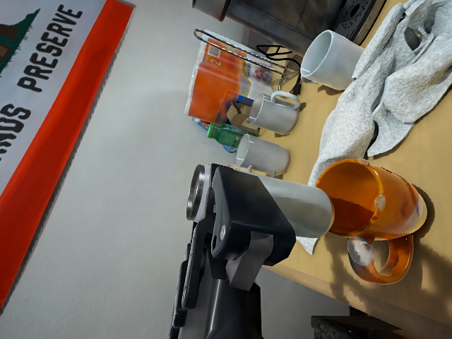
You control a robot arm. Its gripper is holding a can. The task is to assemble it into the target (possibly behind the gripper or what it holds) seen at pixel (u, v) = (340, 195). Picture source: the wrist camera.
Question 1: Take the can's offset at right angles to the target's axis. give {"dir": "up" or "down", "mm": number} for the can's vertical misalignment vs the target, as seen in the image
{"dir": "down", "mm": 24.6}
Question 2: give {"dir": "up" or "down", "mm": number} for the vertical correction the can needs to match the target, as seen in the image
{"dir": "up", "mm": 24.6}
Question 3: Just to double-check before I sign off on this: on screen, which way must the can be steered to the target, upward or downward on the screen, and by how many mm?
Upward, 24.6 mm
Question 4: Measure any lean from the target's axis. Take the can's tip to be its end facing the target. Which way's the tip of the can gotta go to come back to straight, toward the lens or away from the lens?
Toward
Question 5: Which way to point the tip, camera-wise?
Toward the camera.
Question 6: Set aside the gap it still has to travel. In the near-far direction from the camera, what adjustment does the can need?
Move it nearer the camera.
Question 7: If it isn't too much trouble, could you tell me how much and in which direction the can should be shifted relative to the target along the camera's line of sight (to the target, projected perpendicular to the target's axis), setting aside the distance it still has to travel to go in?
15.4 mm toward the camera
